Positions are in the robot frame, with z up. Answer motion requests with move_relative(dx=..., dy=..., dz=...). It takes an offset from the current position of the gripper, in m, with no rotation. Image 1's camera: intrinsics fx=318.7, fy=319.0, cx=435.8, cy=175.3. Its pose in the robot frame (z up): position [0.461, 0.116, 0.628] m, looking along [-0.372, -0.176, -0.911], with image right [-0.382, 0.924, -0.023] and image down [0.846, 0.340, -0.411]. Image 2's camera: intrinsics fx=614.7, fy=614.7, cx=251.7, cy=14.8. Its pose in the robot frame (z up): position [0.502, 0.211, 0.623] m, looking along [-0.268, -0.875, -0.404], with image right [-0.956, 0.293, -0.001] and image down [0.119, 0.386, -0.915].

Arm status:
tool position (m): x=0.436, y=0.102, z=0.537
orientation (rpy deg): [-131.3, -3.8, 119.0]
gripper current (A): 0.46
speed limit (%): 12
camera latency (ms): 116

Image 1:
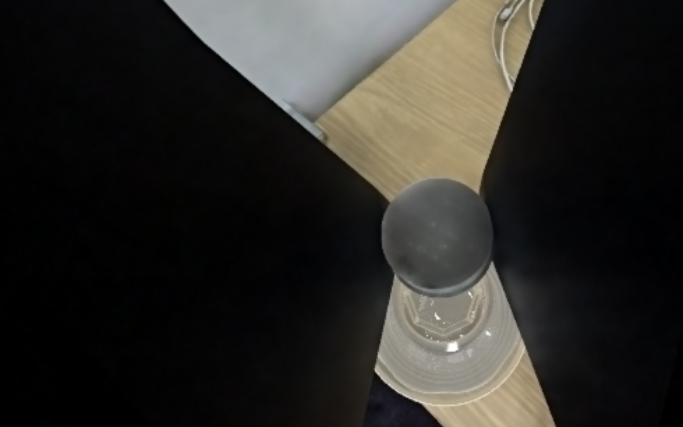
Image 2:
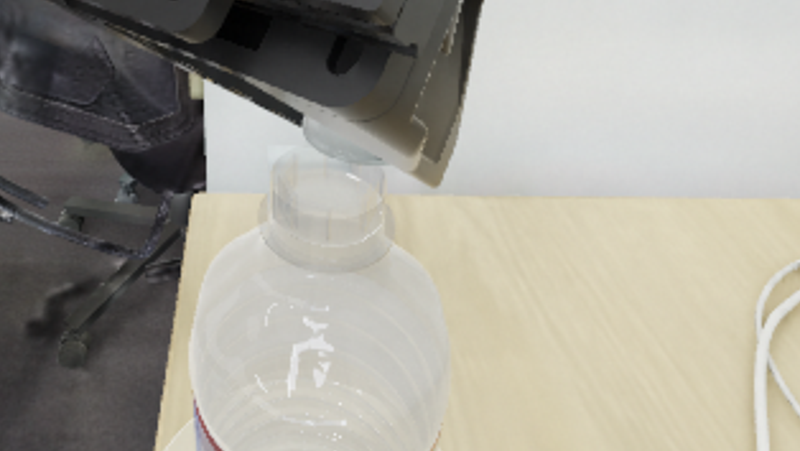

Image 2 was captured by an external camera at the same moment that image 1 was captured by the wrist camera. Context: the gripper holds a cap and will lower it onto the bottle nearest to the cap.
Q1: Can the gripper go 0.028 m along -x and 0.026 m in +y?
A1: move_relative(dx=-0.028, dy=0.026, dz=0.000)
